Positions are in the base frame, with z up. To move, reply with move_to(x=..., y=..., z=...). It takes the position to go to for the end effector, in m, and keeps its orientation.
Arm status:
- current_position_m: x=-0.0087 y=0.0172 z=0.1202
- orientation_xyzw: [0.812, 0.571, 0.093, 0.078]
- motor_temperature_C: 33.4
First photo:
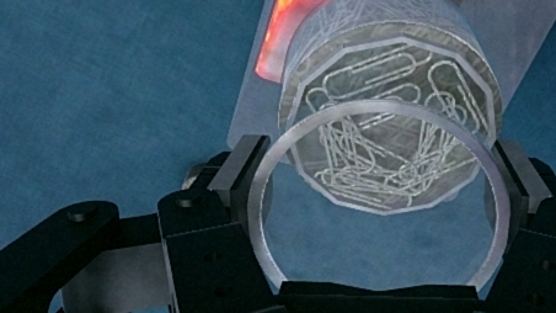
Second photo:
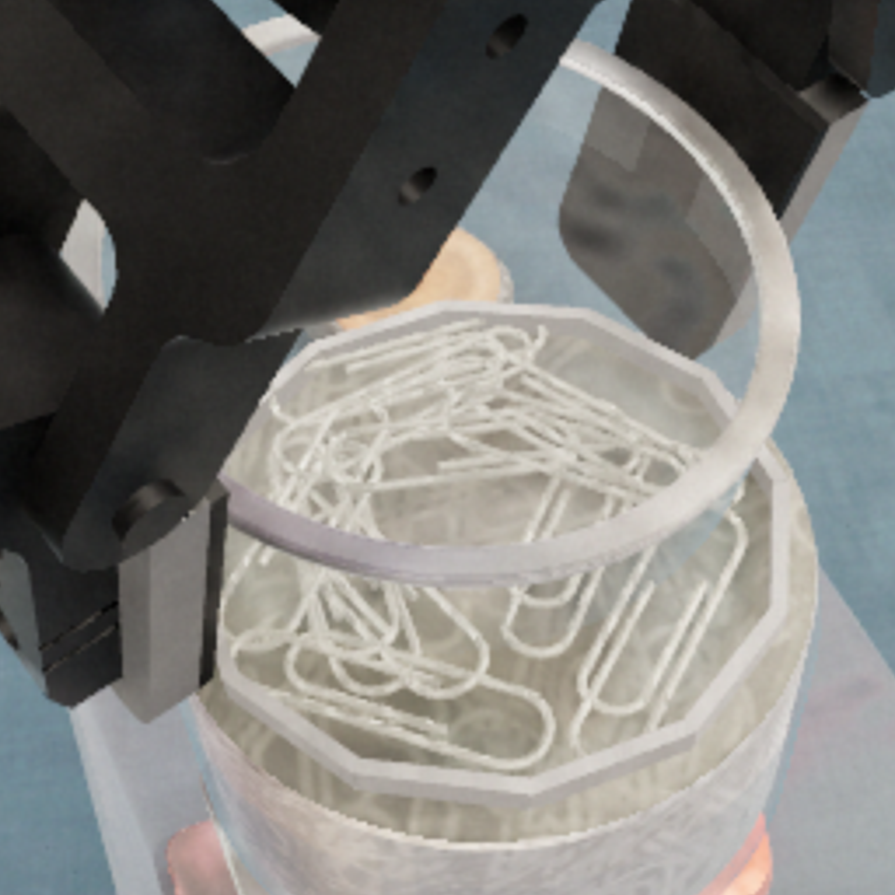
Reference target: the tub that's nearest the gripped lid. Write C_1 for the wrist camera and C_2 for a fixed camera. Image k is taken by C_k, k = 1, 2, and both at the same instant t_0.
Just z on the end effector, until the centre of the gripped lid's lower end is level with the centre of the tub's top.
move_to(x=-0.0087, y=0.0172, z=0.1100)

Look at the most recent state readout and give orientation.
[0.812, 0.571, 0.093, 0.078]
